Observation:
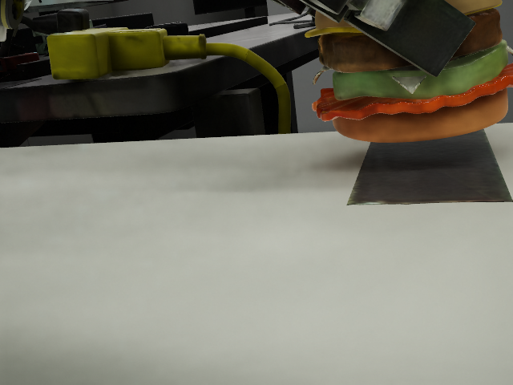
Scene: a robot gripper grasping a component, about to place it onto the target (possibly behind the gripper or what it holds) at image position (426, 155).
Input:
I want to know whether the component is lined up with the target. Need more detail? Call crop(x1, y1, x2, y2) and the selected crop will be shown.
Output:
crop(203, 0, 513, 310)
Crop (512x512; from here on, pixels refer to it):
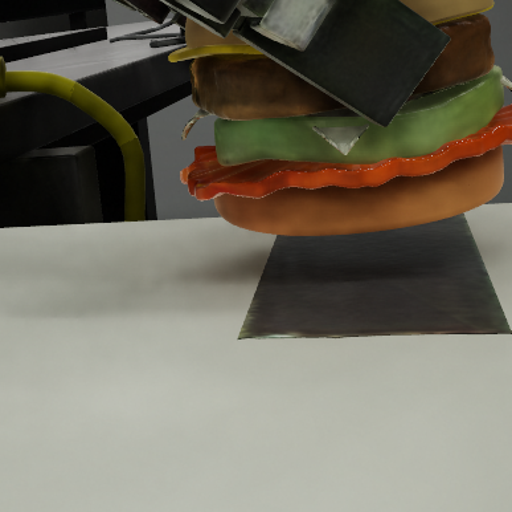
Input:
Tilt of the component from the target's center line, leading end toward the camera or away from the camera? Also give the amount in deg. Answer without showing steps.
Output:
Away, 2°
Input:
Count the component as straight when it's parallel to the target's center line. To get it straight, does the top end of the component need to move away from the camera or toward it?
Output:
Away
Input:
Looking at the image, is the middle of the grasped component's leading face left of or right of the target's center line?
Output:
Left
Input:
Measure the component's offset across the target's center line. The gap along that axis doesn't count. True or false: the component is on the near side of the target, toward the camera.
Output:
False
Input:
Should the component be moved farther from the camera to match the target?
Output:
No
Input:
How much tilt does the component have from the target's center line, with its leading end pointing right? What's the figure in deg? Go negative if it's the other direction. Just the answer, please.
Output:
2
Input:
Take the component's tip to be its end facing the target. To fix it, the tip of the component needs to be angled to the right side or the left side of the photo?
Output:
It needs to be angled to the left side.
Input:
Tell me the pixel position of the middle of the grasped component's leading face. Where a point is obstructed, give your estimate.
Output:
[353, 197]
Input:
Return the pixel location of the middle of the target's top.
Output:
[369, 257]
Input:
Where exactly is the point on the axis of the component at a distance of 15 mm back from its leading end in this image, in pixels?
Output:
[348, 137]
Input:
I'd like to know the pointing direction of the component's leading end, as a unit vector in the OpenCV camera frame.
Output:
[0.17, 0.93, 0.32]
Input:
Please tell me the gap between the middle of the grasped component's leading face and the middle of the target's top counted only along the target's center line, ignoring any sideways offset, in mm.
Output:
14.3 mm
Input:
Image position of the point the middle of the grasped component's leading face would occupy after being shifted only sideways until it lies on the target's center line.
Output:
[367, 200]
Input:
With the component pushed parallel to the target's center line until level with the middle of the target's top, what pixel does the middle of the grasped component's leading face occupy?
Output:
[355, 252]
